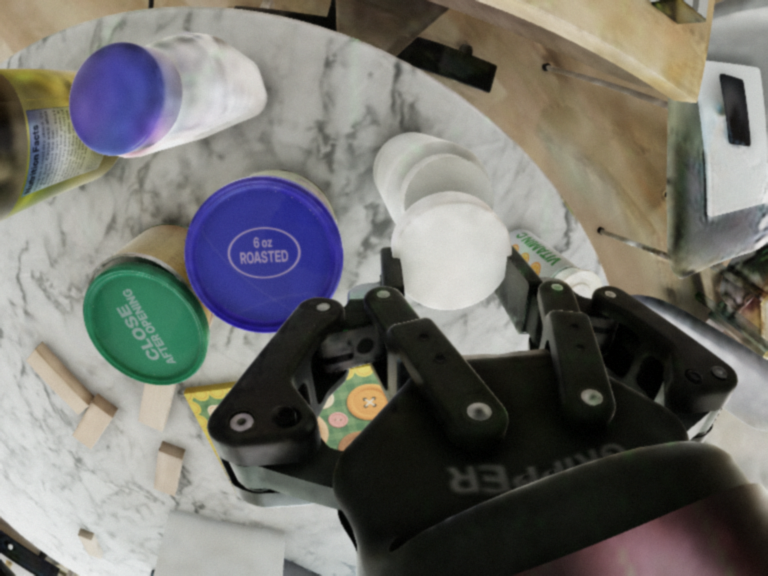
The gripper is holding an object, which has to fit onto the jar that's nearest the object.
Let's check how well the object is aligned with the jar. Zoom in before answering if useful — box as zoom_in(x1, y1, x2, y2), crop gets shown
zoom_in(330, 110, 610, 390)
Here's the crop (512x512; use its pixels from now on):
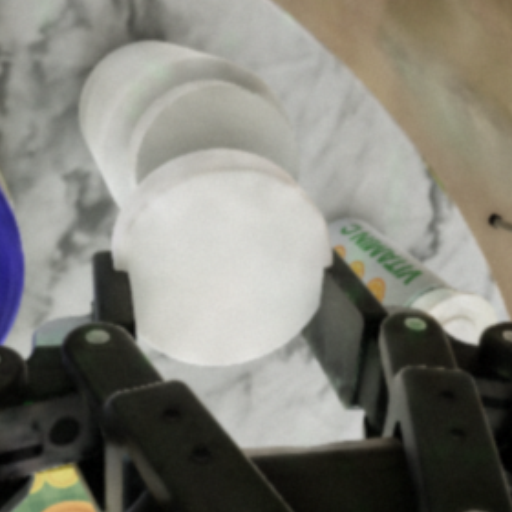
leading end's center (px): (215, 247)
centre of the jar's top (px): (220, 170)
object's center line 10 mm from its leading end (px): (223, 265)
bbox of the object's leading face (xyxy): [111, 149, 315, 336]
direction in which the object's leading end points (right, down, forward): [-0.04, -0.48, 0.87]
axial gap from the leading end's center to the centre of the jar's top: 13 mm
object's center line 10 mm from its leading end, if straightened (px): (227, 263)
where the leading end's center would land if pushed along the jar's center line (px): (202, 230)
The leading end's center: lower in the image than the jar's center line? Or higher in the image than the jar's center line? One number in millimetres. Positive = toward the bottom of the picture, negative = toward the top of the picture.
15
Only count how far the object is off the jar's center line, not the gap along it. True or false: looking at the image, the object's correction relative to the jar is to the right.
True
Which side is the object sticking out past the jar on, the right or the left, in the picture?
left
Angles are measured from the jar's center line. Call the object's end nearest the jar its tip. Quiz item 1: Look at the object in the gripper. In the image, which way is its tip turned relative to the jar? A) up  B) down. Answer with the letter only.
A
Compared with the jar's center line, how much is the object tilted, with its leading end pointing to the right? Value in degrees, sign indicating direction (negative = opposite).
4.2
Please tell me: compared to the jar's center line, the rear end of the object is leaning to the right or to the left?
left
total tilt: 5.6 degrees
